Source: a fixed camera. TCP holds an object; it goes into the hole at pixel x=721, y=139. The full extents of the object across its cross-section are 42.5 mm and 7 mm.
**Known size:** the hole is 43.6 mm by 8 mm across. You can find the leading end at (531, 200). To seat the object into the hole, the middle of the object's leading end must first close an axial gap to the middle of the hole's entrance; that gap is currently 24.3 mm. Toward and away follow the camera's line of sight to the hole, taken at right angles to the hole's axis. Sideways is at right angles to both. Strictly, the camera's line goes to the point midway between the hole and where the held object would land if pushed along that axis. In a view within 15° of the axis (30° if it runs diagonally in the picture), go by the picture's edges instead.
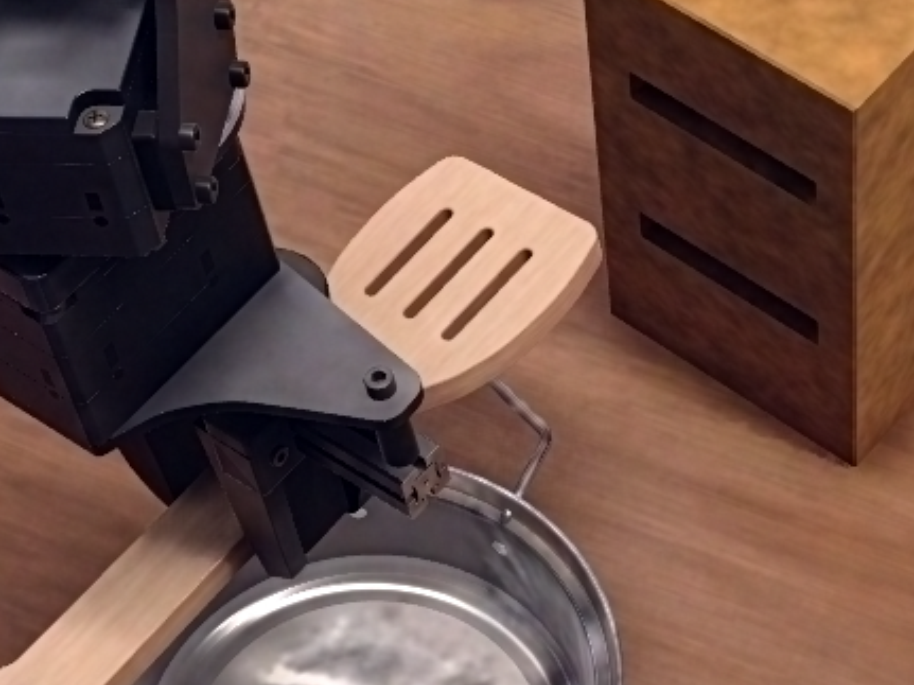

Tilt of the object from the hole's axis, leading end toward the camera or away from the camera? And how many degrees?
toward, 1 deg
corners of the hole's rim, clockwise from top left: (628, 71), (816, 182), (816, 209), (630, 98)
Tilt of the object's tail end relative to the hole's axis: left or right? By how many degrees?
right, 1 deg
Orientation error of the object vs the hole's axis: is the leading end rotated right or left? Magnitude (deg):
left, 1 deg
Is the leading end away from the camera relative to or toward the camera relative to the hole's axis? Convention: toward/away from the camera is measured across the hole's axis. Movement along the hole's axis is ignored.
away
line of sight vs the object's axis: 66 deg
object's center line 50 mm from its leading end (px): (357, 380)
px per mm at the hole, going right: 5.4
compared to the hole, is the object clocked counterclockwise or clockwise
counterclockwise
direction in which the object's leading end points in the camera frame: [0.63, -0.65, 0.42]
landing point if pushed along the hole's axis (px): (612, 119)
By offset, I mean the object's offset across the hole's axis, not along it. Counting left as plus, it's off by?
17.2 mm
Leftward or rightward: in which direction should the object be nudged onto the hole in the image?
Rightward
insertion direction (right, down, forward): [0.64, -0.63, 0.44]
